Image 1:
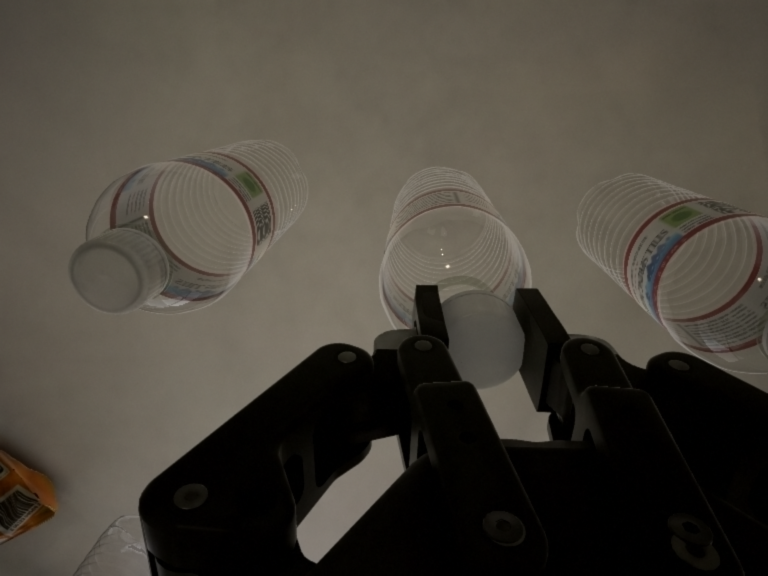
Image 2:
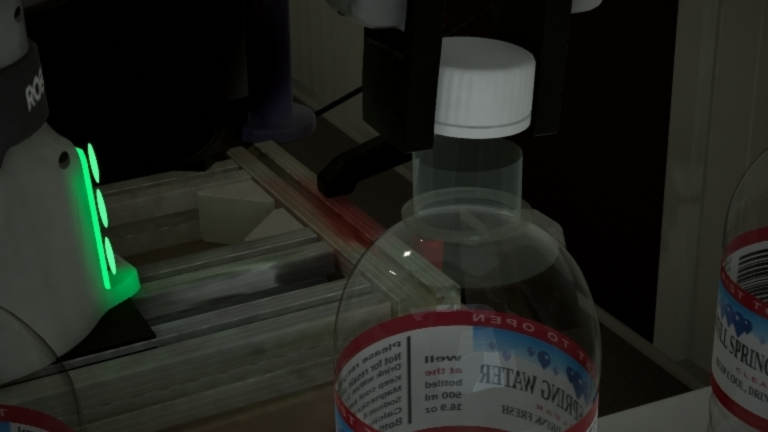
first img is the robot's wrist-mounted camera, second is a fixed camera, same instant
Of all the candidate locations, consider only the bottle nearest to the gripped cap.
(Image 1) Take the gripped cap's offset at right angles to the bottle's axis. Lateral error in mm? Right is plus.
3.3 mm
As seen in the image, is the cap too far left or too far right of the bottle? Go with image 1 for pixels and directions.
Too far right
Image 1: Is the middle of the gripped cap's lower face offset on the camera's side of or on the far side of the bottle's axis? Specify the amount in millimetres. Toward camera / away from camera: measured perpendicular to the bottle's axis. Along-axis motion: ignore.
Camera's side, 3.3 mm
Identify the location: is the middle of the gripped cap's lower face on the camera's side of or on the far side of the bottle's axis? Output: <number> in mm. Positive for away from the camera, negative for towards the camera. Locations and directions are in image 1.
-3.3
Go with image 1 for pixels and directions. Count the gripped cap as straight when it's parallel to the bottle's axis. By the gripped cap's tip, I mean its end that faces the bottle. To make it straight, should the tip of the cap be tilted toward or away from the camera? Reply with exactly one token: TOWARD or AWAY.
AWAY
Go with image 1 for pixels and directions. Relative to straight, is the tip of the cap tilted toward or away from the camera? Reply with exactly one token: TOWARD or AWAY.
TOWARD
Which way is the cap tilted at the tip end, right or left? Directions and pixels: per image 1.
Left
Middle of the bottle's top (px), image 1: (459, 315)
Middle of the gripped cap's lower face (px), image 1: (472, 329)
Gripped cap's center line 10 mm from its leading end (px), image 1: (478, 344)
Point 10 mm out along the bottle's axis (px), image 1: (462, 327)
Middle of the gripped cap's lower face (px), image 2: (466, 116)
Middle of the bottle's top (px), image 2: (466, 210)
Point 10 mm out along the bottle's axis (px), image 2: (466, 168)
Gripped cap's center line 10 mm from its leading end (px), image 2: (470, 73)
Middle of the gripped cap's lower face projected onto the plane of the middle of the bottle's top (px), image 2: (466, 202)
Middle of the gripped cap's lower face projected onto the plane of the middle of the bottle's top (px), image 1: (467, 305)
